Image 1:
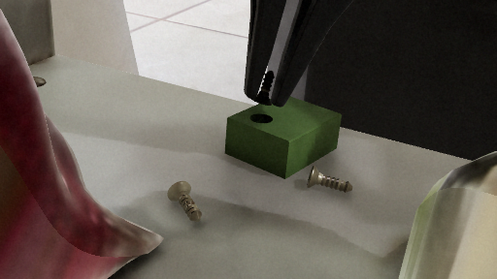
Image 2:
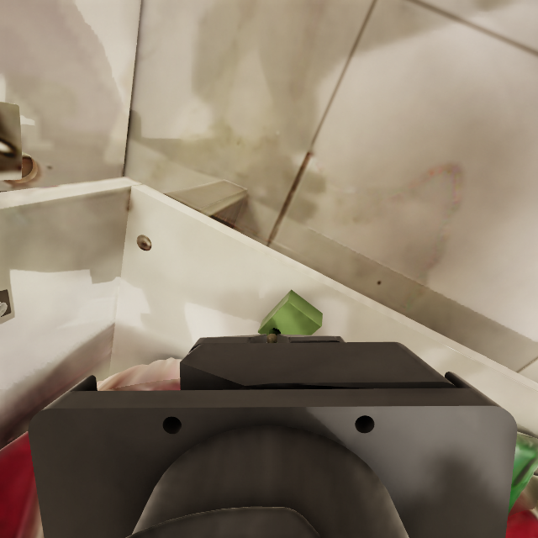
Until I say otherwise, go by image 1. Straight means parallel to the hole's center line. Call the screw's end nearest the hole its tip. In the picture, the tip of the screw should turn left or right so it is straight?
right

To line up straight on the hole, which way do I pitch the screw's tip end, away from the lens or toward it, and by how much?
Away from the lens, 15.4°

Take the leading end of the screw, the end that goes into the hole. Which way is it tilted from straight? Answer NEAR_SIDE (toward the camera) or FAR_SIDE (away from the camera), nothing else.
NEAR_SIDE
